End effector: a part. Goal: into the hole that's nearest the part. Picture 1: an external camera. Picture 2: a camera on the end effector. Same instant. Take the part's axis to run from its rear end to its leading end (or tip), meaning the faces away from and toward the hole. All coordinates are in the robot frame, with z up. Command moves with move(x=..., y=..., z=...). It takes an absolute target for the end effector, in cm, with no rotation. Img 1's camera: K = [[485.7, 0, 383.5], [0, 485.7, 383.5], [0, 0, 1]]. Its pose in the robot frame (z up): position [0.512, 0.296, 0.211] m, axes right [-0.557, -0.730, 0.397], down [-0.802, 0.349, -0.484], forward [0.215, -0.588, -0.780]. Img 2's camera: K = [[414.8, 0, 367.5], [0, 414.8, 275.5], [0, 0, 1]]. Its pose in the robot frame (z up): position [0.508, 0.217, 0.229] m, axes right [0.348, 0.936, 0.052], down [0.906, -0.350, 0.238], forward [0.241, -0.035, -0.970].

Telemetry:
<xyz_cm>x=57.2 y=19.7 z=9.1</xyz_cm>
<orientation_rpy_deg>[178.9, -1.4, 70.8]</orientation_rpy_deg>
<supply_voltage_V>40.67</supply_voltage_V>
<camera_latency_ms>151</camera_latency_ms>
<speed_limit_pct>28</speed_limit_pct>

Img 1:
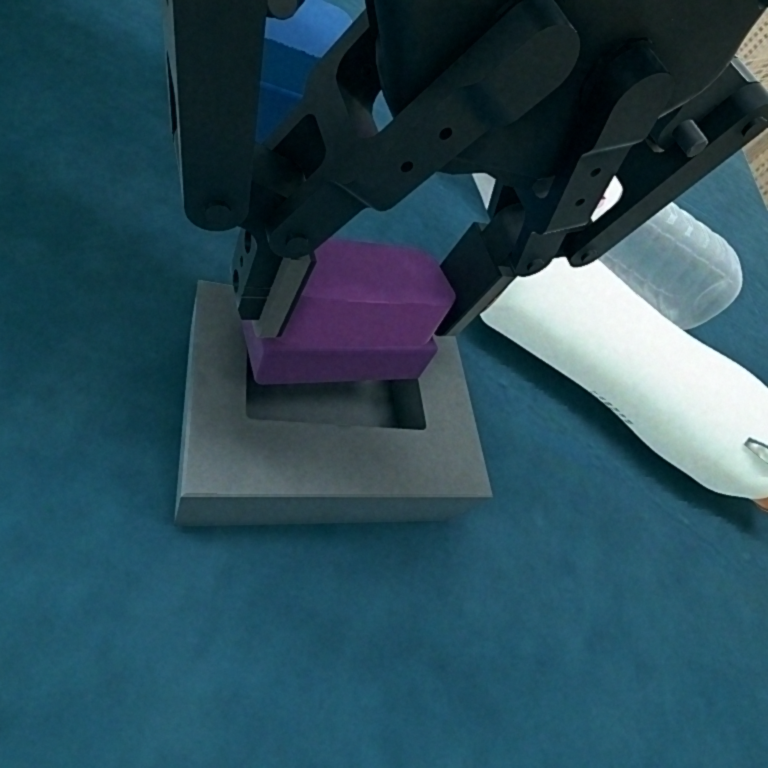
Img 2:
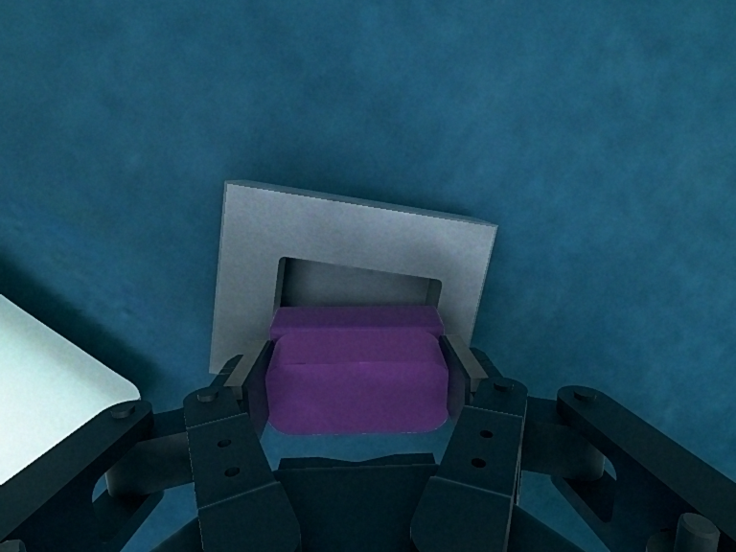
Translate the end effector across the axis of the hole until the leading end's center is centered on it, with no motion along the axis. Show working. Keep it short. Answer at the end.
Now at x=57.2 y=19.7 z=9.1
Move by x=-1.2 y=0.4 z=0.0
x: 57.2 - 1.2 = 56.0
y: 19.7 + 0.4 = 20.1
z: 9.1 + 0.0 = 9.1
Answer: move(x=56.0, y=20.1, z=9.1)
